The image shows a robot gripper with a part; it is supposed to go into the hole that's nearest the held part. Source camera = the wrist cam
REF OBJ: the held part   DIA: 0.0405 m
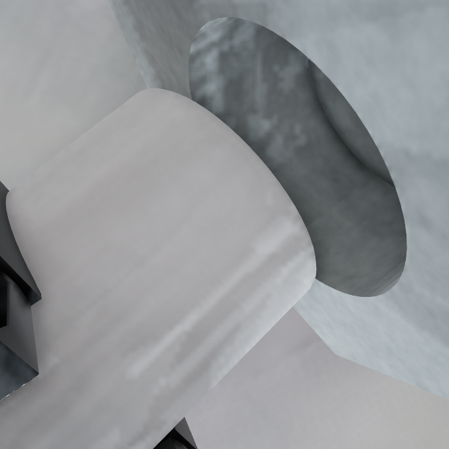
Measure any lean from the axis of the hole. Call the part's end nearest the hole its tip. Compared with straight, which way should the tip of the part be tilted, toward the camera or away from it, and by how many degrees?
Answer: Toward the camera, 2°
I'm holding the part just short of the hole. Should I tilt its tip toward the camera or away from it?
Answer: Toward the camera.
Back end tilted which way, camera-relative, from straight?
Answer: Toward the camera.
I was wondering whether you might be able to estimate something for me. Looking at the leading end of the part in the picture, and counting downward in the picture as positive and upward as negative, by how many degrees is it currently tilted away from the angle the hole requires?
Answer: -6°
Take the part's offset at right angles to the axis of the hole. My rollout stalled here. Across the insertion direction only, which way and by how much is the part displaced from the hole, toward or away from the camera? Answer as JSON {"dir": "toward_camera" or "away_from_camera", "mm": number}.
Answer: {"dir": "away_from_camera", "mm": 13.0}
